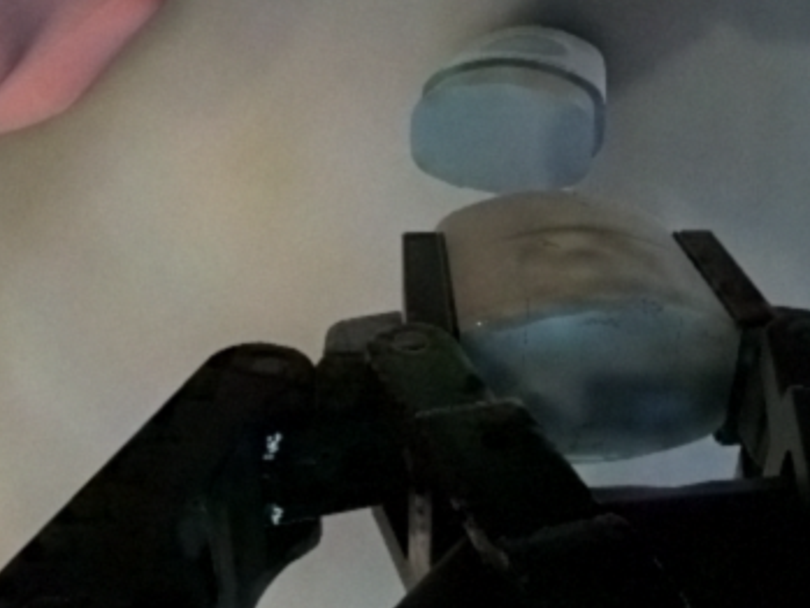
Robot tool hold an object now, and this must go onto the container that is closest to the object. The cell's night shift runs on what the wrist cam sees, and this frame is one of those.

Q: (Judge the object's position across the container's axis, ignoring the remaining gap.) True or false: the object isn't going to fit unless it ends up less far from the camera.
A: True

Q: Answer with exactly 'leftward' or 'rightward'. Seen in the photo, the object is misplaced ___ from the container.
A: rightward

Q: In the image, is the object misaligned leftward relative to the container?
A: No

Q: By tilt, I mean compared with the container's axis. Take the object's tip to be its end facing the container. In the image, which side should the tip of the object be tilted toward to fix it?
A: Right

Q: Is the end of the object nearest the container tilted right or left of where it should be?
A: left

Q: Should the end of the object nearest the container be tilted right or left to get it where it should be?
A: right
